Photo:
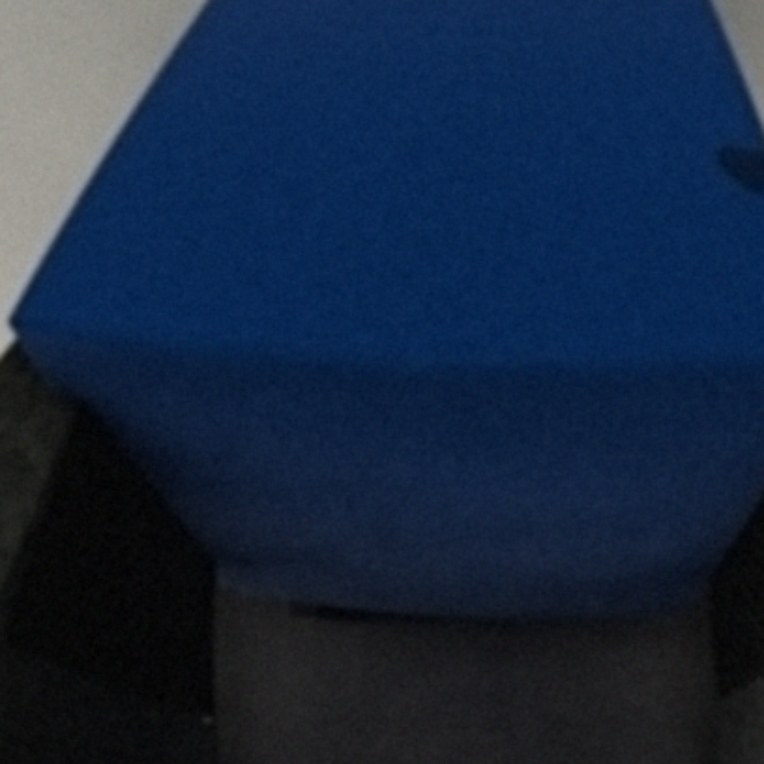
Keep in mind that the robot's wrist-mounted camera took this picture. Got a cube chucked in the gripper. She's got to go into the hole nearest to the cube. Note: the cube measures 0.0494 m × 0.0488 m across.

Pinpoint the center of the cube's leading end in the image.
[467, 424]

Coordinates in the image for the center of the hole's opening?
[486, 459]

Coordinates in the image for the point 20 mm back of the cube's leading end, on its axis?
[456, 326]

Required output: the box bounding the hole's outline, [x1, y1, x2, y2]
[287, 322, 692, 617]

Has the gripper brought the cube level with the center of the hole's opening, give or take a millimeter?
no

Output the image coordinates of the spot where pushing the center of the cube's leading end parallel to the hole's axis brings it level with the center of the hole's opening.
[474, 491]

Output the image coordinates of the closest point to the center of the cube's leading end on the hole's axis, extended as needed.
[480, 390]

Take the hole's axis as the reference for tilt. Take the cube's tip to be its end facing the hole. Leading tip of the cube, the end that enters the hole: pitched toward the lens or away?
Away

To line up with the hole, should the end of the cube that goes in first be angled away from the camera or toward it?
toward

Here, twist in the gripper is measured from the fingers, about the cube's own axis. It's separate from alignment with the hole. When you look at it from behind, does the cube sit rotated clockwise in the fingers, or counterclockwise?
clockwise

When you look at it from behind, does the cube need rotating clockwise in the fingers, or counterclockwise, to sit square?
counterclockwise

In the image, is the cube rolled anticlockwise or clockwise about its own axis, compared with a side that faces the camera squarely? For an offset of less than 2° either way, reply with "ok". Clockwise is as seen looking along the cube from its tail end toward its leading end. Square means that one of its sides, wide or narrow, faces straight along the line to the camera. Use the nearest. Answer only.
clockwise

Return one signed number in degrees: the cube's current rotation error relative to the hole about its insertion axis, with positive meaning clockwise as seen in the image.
4

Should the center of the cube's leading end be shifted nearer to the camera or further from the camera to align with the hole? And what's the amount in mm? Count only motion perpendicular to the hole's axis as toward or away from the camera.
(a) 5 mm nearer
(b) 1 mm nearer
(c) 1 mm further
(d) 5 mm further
d

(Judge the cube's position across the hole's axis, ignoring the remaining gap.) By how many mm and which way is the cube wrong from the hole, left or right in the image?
2 mm left

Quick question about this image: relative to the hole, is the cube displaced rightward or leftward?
It's displaced leftward.
